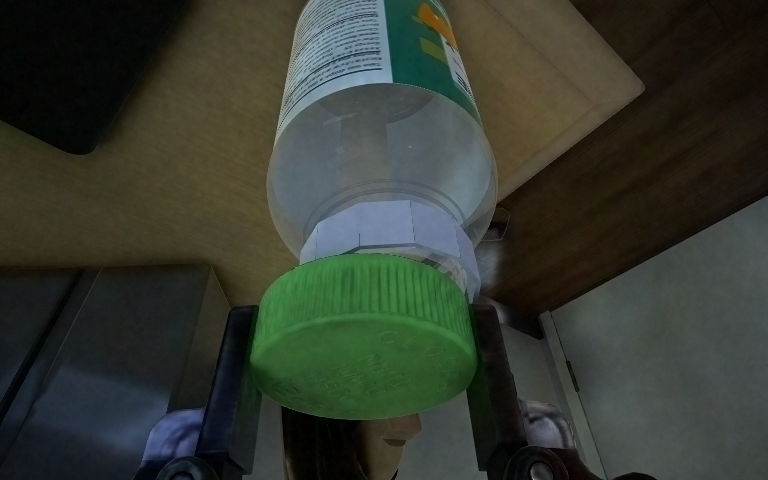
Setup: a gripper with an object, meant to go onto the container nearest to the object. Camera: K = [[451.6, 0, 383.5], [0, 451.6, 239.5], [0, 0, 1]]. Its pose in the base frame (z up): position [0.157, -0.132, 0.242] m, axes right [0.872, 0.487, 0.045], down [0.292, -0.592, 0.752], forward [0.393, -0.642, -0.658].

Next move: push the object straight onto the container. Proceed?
Not yet. Move the object 7.4 mm right and 2.9 mm toward the camera. Then guide it straight on.
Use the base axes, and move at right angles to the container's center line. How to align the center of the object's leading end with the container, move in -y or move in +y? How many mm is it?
+y, 6.2 mm
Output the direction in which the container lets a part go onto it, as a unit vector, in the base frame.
[0.00, 0.00, -1.00]
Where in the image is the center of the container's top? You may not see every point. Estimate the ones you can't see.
(389, 302)
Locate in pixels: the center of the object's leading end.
(364, 318)
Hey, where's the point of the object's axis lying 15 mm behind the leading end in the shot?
(364, 366)
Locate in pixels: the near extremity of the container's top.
(389, 241)
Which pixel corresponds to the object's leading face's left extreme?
(261, 321)
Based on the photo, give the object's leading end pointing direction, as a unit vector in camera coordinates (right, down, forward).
[-0.03, -0.74, 0.67]
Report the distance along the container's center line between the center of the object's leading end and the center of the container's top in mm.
3.2 mm
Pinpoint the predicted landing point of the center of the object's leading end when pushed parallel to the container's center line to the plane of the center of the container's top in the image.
(364, 308)
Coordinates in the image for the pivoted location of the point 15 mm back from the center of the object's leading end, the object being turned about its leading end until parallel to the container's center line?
(365, 366)
